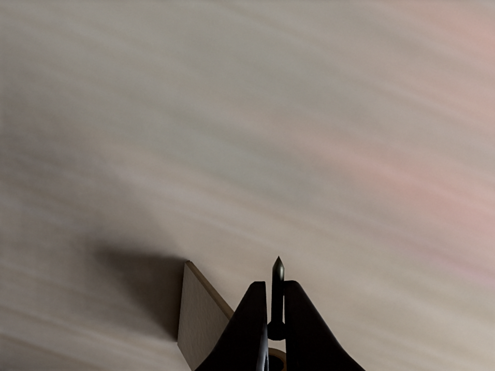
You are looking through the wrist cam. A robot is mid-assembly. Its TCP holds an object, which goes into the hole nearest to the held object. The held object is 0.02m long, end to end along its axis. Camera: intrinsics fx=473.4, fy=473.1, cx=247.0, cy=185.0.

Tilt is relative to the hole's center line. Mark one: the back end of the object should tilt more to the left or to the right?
right
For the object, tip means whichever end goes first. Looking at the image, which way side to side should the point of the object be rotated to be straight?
Left
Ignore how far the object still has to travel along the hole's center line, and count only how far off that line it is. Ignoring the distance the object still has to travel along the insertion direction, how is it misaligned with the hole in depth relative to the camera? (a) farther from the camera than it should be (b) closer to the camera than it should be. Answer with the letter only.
b
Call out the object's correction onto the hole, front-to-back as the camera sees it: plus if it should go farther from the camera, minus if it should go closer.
+2 mm
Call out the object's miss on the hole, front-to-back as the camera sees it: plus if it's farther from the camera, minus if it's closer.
-2 mm
